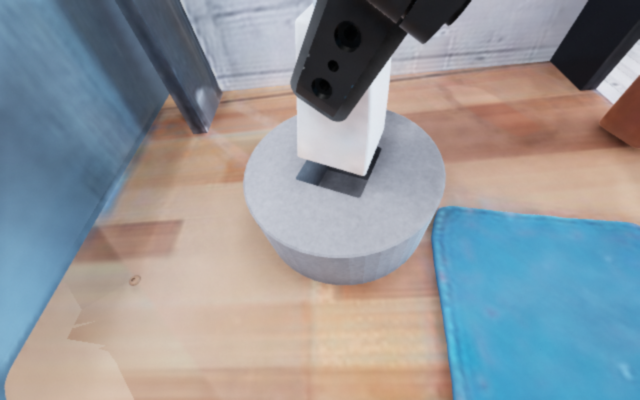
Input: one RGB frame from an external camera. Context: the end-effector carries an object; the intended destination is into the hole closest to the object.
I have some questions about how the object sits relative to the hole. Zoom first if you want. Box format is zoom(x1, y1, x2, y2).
zoom(260, 70, 410, 220)
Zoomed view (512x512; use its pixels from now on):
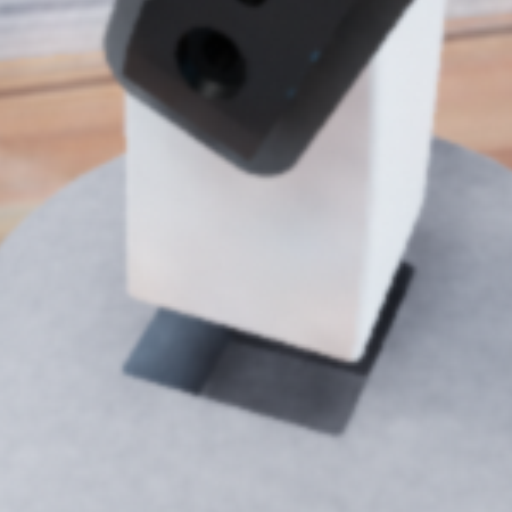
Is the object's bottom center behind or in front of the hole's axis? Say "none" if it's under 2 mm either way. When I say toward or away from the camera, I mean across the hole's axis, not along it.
behind
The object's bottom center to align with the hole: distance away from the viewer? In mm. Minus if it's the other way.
-5.0
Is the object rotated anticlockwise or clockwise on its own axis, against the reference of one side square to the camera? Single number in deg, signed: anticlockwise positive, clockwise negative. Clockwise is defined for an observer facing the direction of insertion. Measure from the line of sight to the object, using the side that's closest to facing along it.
-17
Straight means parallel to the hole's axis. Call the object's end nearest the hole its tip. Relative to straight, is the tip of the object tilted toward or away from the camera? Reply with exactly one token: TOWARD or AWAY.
AWAY
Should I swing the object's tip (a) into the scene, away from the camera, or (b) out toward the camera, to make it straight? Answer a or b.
b
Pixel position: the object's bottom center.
(279, 247)
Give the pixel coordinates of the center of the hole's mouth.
(271, 317)
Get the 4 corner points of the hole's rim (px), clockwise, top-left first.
(213, 220), (417, 265), (342, 438), (118, 372)
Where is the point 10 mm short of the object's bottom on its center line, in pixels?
(282, 195)
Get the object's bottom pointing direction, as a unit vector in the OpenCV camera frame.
[0.03, 0.53, 0.85]
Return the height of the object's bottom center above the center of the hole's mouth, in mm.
9.6 mm
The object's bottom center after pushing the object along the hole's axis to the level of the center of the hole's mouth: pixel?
(282, 293)
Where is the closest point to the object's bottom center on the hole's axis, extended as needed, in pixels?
(267, 272)
